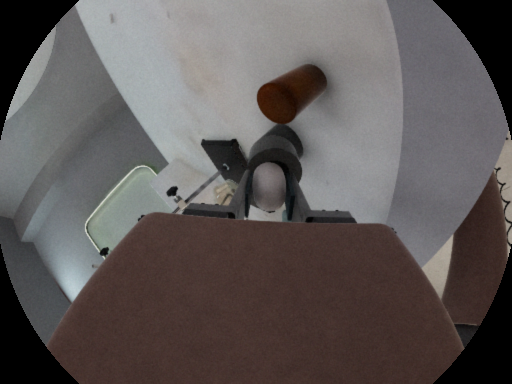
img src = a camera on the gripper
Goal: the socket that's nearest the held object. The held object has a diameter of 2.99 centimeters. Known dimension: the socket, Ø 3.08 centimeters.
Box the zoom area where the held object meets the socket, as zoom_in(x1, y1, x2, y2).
zoom_in(200, 120, 300, 220)
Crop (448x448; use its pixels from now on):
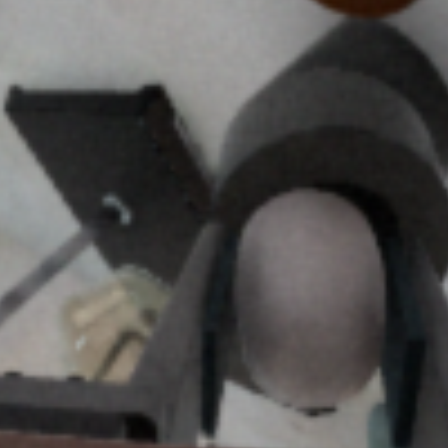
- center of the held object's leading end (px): [307, 253]
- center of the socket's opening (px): [332, 244]
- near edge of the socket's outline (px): [330, 182]
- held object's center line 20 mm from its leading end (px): [310, 296]
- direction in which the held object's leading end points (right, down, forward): [0.04, -0.49, 0.87]
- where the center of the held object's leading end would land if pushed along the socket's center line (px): [307, 242]
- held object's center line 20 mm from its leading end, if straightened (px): [309, 308]
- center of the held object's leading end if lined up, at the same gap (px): [333, 254]

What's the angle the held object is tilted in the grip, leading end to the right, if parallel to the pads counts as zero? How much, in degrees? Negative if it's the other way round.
-1

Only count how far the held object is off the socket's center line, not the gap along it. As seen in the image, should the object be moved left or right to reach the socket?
Right

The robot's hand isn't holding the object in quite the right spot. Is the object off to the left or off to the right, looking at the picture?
It's off to the left.

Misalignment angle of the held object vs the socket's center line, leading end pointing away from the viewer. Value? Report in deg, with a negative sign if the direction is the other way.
8

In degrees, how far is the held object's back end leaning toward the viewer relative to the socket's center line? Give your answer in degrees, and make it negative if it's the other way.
8

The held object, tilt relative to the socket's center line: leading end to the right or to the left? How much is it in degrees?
1° left

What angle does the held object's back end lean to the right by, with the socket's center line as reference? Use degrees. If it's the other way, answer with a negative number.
1
